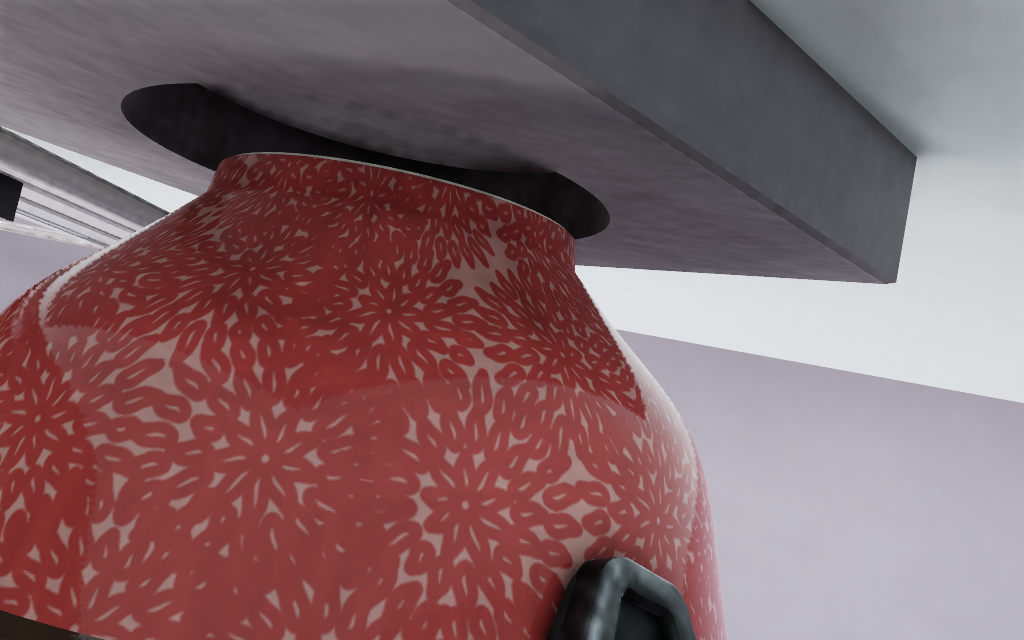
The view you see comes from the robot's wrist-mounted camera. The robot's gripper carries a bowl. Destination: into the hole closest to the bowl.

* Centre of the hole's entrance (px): [371, 175]
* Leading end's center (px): [399, 206]
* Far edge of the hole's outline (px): [364, 217]
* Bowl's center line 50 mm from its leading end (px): [329, 544]
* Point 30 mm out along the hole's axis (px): [327, 369]
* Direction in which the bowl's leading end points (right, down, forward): [0.19, -0.98, 0.10]
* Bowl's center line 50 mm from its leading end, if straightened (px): [325, 544]
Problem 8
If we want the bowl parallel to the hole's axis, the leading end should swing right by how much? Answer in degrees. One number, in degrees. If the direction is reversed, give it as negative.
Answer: 1
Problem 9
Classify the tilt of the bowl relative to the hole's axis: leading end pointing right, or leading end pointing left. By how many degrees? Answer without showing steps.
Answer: Left, 1 degree
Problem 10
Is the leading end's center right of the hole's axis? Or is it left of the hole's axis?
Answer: Right
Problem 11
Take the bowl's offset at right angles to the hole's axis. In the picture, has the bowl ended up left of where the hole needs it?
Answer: No
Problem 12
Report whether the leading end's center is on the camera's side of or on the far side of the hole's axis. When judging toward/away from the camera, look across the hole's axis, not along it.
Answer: Camera's side
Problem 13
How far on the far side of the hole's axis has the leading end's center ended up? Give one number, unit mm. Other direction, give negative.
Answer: -4.9
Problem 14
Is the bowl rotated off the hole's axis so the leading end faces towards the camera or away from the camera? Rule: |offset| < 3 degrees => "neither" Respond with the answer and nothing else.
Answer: neither
